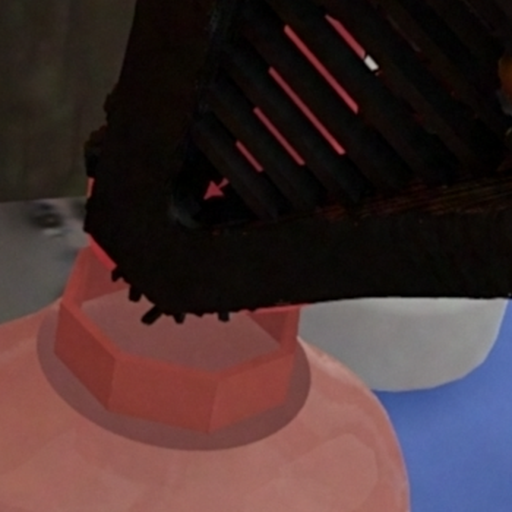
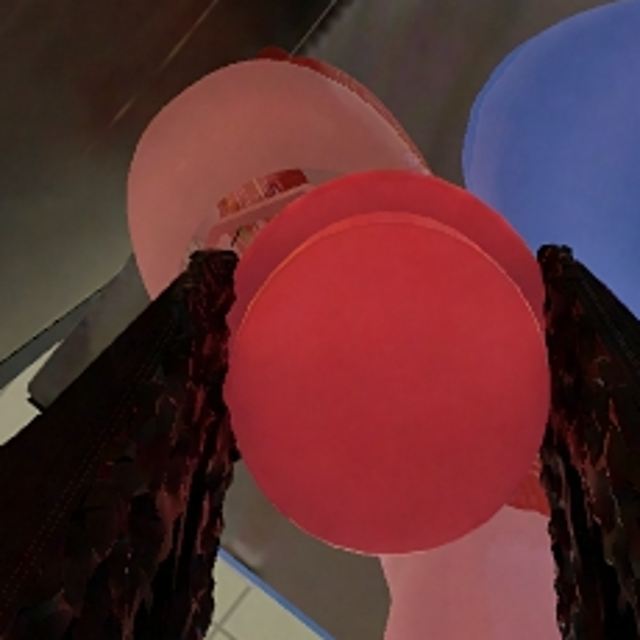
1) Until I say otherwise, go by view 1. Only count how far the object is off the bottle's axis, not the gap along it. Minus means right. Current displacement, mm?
-4 mm
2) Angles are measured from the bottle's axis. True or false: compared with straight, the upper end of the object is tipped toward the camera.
False
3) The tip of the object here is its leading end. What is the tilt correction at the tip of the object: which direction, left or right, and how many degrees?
Left, 5°
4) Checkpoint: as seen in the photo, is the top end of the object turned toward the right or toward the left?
left
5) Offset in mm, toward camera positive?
-10 mm
